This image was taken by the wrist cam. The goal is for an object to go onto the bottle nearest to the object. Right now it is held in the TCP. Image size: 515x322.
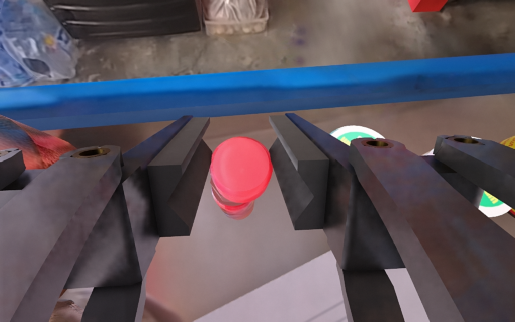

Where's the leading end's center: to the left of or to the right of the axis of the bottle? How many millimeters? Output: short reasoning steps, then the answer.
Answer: Leading end at x=241, y=175, bottle at x=231, y=176
Gap along the axis ≈ 8.8 mm
Pushed straight on, it lands at x=242, y=179
Its miss has a component of 10.1 px to the right
Scale that way ≈ 1.82 px/mm
Offset = 10.1 / 1.82 = 5.5 mm
So: 5.5 mm right

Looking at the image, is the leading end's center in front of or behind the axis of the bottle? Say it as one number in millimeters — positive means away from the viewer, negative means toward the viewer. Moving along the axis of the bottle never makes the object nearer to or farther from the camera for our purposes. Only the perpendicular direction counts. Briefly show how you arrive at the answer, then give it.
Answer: Leading end at x=241, y=175, bottle at x=231, y=176
Gap along the axis ≈ 8.8 mm
Pushed straight on, it lands at x=242, y=179
Its miss has a component of 4.4 px toward the viewer
Scale that way ≈ 1.75 px/mm
Offset = 4.4 / 1.75 = 2.5 mm
So: -2.5

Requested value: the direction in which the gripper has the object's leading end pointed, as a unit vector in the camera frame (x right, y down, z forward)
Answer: [-0.05, 0.32, 0.95]

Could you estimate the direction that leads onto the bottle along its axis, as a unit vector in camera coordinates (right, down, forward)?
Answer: [-0.03, 0.33, 0.94]
